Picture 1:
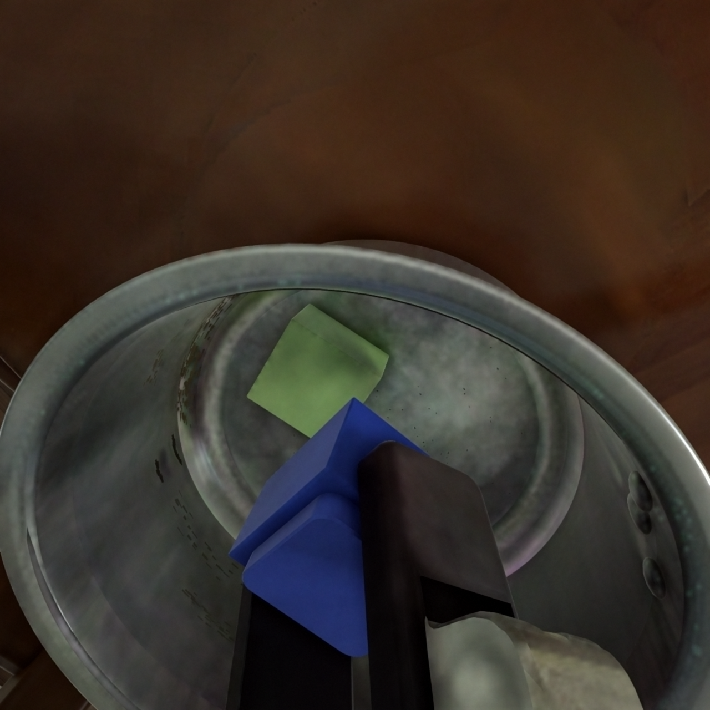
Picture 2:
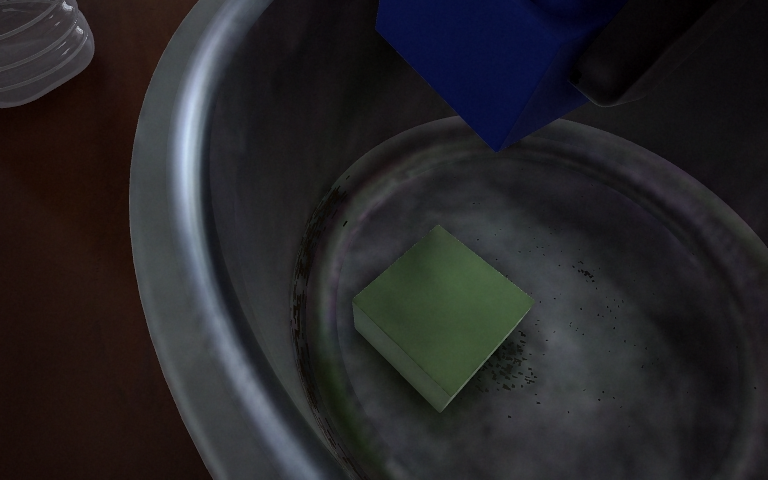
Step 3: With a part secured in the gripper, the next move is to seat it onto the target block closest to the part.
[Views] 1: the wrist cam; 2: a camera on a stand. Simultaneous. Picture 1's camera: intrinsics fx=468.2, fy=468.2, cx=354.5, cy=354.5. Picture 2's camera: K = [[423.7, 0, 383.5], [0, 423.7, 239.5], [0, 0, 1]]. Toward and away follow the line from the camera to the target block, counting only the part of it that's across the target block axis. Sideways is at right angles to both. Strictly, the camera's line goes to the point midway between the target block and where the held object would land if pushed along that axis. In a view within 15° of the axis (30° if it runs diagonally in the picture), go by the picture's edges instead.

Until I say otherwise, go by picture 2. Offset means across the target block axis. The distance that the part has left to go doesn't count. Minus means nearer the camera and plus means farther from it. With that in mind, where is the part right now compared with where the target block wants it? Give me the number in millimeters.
+24.8 mm
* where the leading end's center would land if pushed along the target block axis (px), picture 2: (452, 216)
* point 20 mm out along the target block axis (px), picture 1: (291, 419)
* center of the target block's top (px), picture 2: (444, 300)
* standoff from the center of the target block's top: 47.7 mm
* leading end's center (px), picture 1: (367, 487)
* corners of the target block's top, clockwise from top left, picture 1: (291, 318), (382, 377), (329, 451), (244, 397)
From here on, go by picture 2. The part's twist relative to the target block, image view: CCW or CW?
CW
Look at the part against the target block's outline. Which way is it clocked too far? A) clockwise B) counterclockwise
A
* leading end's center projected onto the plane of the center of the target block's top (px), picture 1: (392, 389)
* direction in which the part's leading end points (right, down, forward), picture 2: [-0.15, 0.47, 0.87]
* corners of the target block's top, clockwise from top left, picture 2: (350, 298), (438, 222), (537, 301), (451, 398)
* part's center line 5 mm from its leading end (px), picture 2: (509, 33)
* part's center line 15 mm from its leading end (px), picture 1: (351, 549)
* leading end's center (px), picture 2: (497, 58)
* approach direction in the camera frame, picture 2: [-0.03, 0.54, 0.84]
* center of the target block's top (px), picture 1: (311, 387)
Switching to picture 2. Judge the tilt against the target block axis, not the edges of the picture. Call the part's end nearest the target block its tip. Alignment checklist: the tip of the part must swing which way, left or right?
right
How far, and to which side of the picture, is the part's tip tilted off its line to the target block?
8° to the left
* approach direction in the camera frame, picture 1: [0.18, -0.35, 0.92]
